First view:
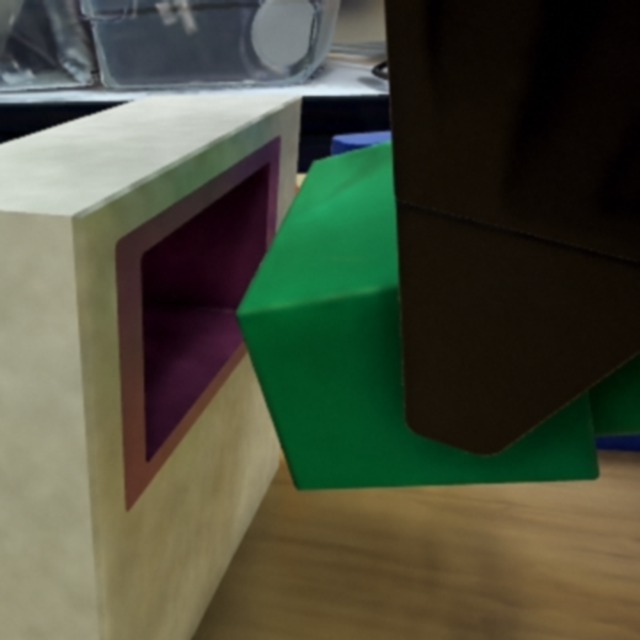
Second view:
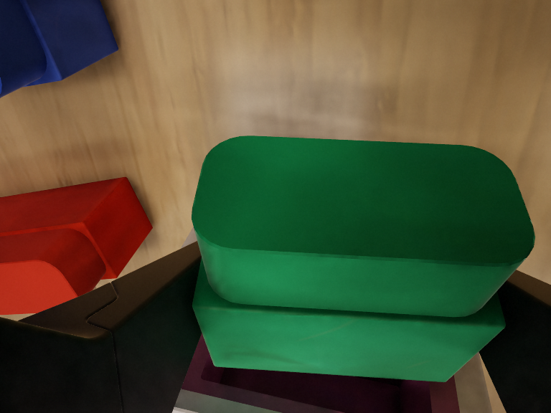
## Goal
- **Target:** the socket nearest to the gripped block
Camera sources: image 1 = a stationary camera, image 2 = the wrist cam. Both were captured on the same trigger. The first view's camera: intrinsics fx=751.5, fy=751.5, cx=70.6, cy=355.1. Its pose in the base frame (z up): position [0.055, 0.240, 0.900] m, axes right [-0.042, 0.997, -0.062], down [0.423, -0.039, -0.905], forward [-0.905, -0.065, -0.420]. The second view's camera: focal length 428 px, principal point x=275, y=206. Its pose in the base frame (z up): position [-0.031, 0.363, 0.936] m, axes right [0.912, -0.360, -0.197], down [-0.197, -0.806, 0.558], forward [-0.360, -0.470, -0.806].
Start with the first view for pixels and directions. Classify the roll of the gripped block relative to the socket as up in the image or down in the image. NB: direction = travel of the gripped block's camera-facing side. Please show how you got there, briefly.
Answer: Across its leading end, its midline runs from x=280, y=222 to x=328, y=379
Matched to the socket, that would run from x=283, y=218 to x=326, y=385
So it's rolled about 8° down in the image
Answer: down
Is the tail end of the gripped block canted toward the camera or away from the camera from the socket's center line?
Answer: toward
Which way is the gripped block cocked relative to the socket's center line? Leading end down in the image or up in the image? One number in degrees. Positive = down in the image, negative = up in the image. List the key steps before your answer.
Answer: Leading end at x=305, y=304
10 mm back along its center line: x=365, y=294
If it were straight, that would be at x=366, y=311
The difference has a component of 17.1 px up in the image
At about 6.03 px/mm, that's 17.1 / 6.03 = 2.8 mm
Its tail end leans asin(2.8 / 10) = 16° that way, so its leading end points down in the image
Answer: 16
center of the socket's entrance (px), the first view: x=216, y=292
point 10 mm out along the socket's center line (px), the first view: x=270, y=299
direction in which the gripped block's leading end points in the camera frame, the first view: [-0.83, 0.13, 0.54]
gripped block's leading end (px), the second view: x=328, y=319
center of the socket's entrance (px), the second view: x=320, y=353
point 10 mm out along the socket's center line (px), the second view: x=324, y=333
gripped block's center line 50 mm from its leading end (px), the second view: x=352, y=218
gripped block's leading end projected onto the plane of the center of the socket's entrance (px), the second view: x=320, y=353
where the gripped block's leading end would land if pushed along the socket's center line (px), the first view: x=216, y=293
